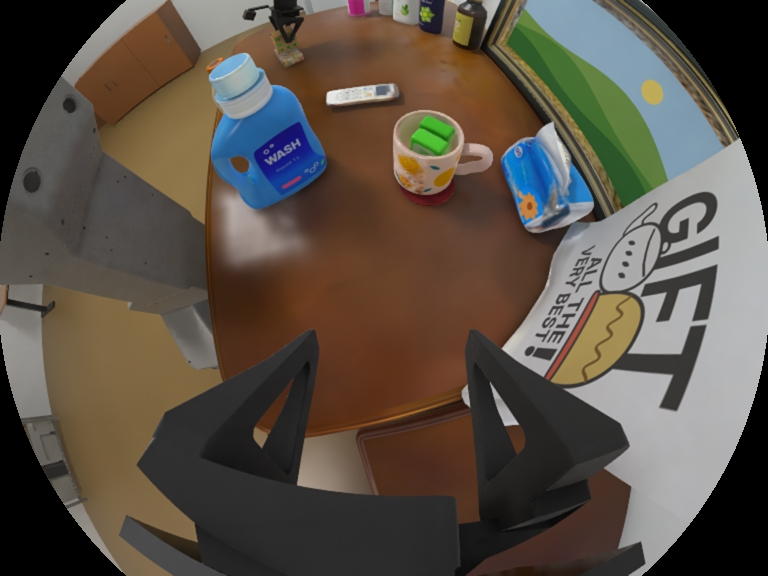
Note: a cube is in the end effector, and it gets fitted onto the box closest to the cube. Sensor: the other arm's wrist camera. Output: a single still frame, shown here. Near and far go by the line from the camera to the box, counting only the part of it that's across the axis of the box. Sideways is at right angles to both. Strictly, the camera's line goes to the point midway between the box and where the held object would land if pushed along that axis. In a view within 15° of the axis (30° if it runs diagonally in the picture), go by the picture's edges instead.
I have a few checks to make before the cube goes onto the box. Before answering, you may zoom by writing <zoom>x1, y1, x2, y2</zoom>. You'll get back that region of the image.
<zoom>250, 0, 350, 100</zoom>
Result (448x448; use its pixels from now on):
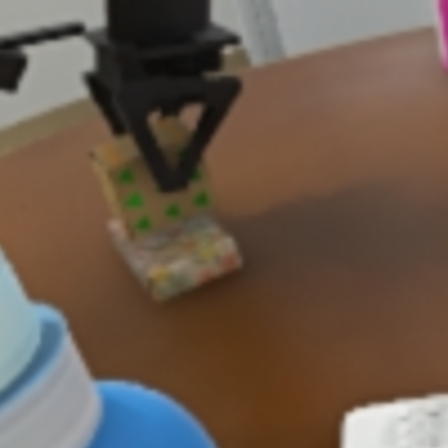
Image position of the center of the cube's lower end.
(166, 211)
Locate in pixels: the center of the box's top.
(167, 230)
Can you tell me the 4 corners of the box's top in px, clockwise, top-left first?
(106, 223), (184, 188), (234, 239), (147, 277)
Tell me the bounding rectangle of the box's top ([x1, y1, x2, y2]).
[106, 188, 234, 277]
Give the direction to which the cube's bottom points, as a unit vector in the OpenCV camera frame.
[0.05, 0.20, 0.98]
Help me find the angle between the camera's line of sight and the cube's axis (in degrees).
67.6°
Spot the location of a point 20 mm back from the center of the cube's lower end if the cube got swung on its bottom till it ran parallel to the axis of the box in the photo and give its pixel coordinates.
(157, 186)
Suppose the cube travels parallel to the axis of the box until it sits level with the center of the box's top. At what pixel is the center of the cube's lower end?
(169, 219)
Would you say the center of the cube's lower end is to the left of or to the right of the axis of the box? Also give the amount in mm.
Can't tell exactly from this view: probably between 1.0 mm right and 13.0 mm right. I'd look again from closer, or from another side.
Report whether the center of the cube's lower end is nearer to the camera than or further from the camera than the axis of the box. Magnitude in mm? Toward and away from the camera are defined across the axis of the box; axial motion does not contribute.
Unclear from this view: probably between 3.0 mm nearer and 27.0 mm further. I'd look again from closer, or from another side.
